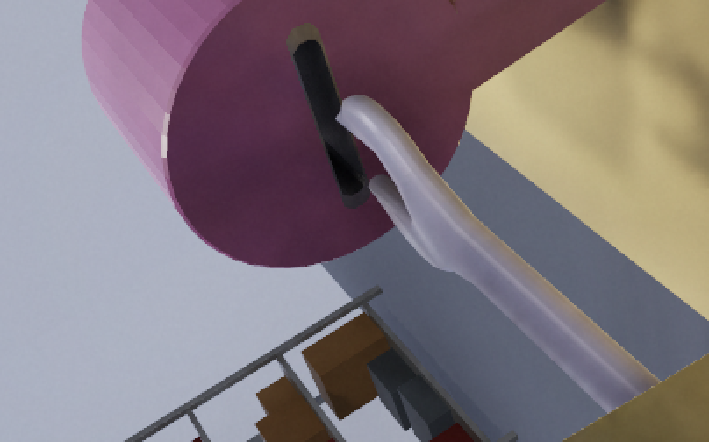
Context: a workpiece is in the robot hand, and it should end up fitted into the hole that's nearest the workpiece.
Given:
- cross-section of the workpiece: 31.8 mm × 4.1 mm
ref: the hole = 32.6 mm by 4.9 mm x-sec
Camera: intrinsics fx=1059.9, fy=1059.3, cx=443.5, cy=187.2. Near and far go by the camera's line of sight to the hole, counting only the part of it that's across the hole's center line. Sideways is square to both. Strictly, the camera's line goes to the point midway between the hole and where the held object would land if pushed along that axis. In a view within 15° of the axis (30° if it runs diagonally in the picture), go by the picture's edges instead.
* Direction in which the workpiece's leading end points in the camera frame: [-0.49, -0.43, 0.76]
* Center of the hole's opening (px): [331, 122]

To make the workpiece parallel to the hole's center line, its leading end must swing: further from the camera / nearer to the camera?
Nearer

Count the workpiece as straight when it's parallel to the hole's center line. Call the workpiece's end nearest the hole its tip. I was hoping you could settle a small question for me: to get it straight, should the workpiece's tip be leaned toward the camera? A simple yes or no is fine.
Yes
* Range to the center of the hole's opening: 17.9 cm
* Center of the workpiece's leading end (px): [358, 143]

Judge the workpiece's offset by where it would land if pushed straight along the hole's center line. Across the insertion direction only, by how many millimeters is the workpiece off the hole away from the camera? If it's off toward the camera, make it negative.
+4.4 mm
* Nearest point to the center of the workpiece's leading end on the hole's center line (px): [342, 131]
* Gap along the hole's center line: 3.7 mm

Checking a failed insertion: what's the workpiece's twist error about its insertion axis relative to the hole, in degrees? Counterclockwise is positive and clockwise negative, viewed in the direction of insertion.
4.4°

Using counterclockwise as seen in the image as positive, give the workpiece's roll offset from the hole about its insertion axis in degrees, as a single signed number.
4.4
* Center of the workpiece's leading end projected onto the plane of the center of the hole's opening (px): [347, 134]
